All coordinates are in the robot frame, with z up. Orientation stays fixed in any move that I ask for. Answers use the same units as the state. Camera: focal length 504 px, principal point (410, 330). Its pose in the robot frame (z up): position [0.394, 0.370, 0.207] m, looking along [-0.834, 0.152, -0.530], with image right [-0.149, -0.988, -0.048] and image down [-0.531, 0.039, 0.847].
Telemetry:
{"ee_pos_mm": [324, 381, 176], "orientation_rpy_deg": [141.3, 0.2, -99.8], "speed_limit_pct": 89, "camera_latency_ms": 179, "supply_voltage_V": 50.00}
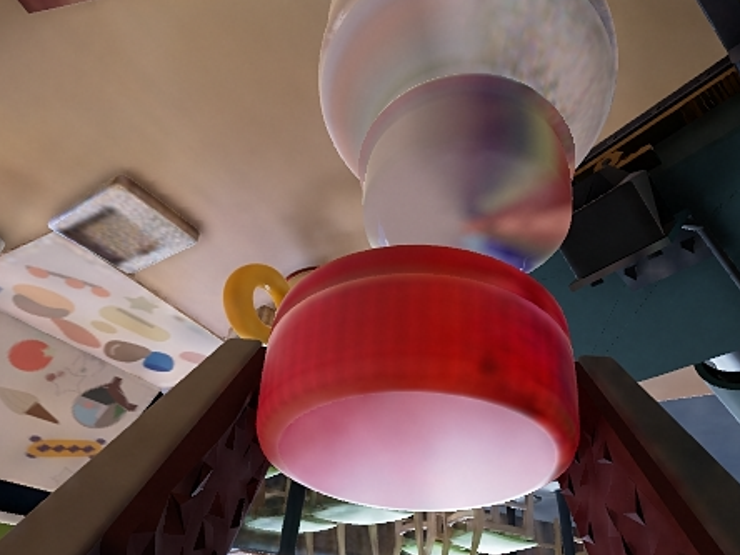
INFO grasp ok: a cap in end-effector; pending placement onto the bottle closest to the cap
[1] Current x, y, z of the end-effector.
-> [324, 381, 176]
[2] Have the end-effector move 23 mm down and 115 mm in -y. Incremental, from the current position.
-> [0, -115, -23]
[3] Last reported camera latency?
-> 179 ms
